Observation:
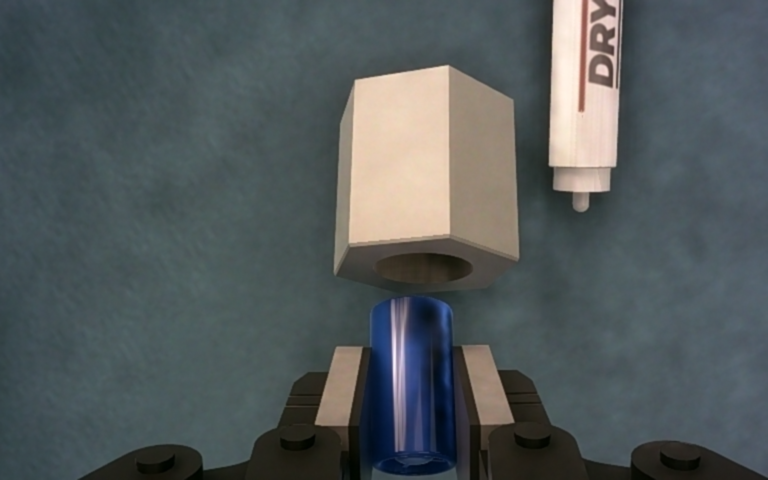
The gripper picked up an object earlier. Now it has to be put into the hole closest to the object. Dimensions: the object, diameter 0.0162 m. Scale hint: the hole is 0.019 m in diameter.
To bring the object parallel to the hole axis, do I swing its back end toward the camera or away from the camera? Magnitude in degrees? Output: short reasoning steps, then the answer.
If it were straight, the object would be seen about 75° from end-on
It's seen about 65° from end-on
Its back end leans 75 - 65 = 10° toward the camera, so its leading end points away from the camera
Answer: Away, 10°

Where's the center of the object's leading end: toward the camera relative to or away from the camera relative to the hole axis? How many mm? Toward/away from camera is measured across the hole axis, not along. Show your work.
Leading end at (411, 313), hole at (423, 269)
Gap along the axis ≈ 6.1 mm
Pushed straight in, it lands at (411, 283)
Its miss has a component of 14.9 px away from the camera
Scale that way ≈ 1.52 px/mm
Offset = 14.9 / 1.52 = 9.8 mm
Answer: Away, 9.8 mm

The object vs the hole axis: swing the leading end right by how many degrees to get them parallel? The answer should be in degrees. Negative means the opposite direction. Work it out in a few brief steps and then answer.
Leading end at (411, 313)
30 mm back along its center line: (414, 465)
If it were straight, that would be at (409, 470)
The difference has a component of 4.7 px right
At about 5.48 px/mm, that's 4.7 / 5.48 = 0.9 mm
Its back end leans asin(0.9 / 30) = 2° that way, so its leading end points left
Answer: 2
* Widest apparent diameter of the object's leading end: 82 px
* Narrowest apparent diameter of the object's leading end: 35 px
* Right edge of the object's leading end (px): (452, 312)
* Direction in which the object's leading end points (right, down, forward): [0.00, -0.87, 0.50]
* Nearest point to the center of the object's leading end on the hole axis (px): (423, 300)
